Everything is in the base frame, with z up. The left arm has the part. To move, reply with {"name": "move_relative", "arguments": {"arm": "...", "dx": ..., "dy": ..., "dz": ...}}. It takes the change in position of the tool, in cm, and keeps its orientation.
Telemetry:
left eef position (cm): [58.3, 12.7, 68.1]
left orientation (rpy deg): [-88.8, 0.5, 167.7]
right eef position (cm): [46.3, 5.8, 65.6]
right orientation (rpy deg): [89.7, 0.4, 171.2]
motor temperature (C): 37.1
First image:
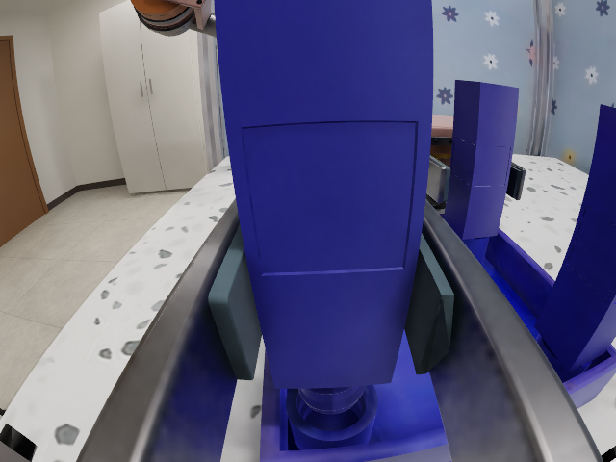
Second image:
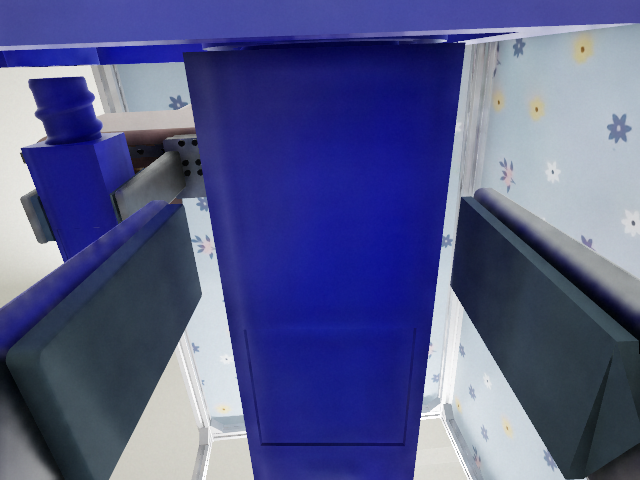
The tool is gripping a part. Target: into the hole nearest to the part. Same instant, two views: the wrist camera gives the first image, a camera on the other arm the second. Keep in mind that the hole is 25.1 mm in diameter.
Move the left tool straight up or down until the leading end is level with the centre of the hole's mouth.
{"name": "move_relative", "arguments": {"arm": "left", "dx": 0.0, "dy": 0.0, "dz": -0.4}}
